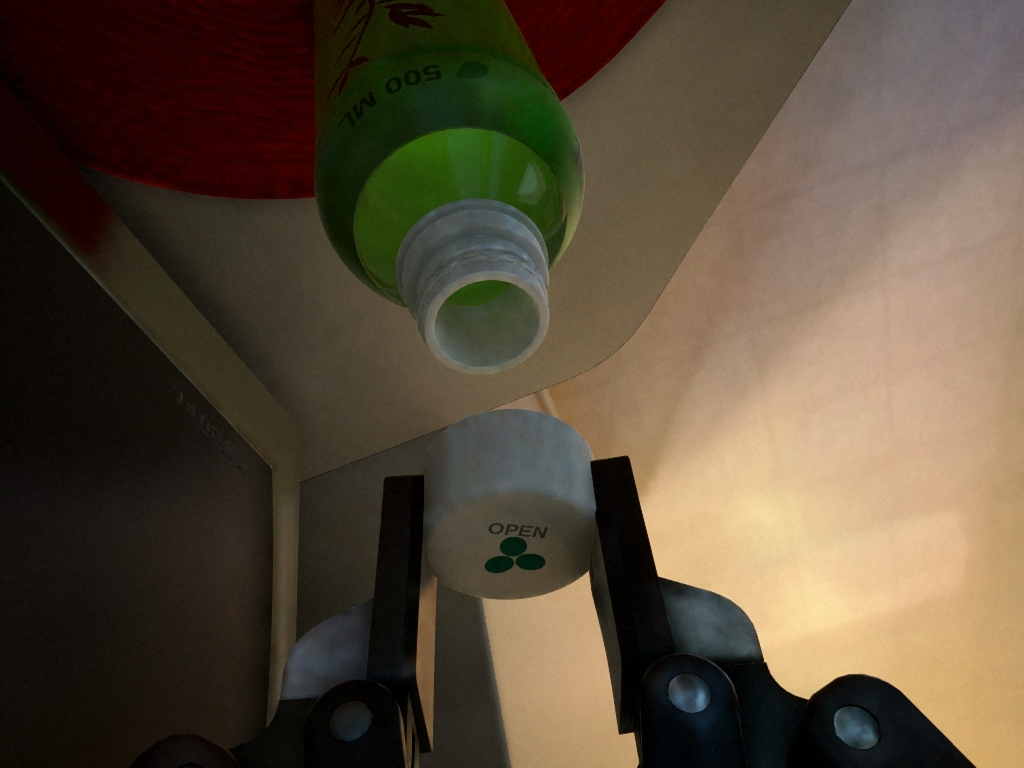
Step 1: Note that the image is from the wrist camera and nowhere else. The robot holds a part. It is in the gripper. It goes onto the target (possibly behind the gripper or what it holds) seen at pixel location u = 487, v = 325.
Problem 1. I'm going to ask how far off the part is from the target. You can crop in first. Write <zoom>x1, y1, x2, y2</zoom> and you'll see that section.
<zoom>300, 150, 730, 580</zoom>
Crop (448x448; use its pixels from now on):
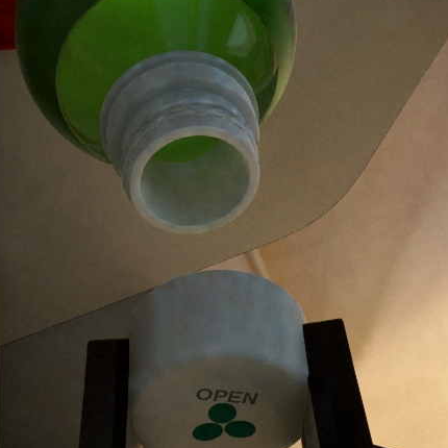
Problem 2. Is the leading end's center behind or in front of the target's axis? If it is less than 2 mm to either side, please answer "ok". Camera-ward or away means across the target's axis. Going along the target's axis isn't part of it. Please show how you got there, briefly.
Leading end at [216, 331], target at [194, 183]
Gap along the axis ≈ 31.2 mm
Pushed straight on, it lands at [189, 216]
Its miss has a component of 30.8 px away from the viewer
Scale that way ≈ 4.17 px/mm
Offset = 30.8 / 4.17 = 7.4 mm
Answer: Behind
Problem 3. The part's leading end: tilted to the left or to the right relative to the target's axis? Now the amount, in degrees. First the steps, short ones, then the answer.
Leading end at [216, 331]
10 mm back along its center line: [219, 378]
If it were straight, that would be at [226, 376]
The difference has a component of 7.5 px to the left
At about 6.37 px/mm, that's 7.5 / 6.37 = 1.2 mm
Its rear end leans asin(1.2 / 10) = 7° that way, so its leading end points to the right
Answer: 7° right
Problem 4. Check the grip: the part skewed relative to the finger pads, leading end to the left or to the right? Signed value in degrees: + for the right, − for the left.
0
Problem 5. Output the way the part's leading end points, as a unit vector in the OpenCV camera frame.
[-0.06, -0.67, 0.74]
